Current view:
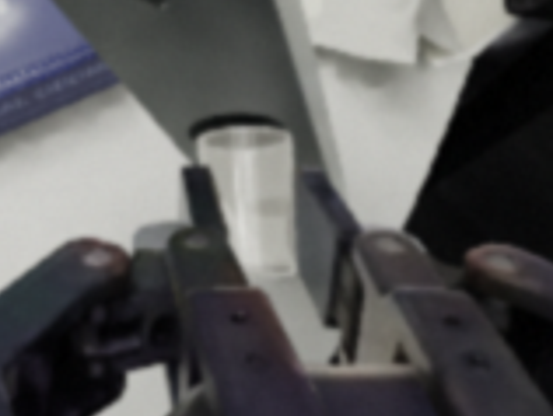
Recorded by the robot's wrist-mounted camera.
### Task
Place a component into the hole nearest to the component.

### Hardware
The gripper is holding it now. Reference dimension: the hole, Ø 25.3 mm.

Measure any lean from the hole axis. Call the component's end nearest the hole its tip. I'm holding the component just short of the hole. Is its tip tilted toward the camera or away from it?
Toward the camera.
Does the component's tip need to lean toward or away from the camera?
It needs to lean away from the camera.
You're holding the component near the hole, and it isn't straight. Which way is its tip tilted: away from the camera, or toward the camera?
toward
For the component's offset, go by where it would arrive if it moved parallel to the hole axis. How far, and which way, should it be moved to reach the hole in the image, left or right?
2.1 mm left
